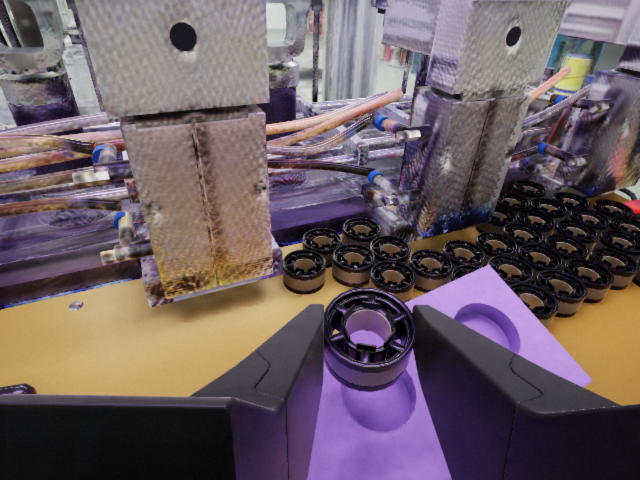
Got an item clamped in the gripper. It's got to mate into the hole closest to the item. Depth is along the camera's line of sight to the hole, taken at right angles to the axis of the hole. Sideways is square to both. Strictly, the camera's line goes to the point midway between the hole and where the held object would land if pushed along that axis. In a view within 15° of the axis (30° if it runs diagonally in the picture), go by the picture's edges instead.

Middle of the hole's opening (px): [378, 390]
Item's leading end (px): [365, 349]
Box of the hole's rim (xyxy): [340, 353, 416, 432]
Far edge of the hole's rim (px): [394, 359]
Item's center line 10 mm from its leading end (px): [367, 331]
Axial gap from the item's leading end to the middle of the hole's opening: 29 mm
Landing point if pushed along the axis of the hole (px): [351, 381]
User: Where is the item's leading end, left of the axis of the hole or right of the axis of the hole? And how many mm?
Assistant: 10 mm left
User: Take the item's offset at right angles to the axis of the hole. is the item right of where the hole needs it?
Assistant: no
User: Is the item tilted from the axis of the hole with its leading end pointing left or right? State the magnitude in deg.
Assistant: 8° right
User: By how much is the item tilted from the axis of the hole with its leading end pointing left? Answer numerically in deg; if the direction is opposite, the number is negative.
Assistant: -8
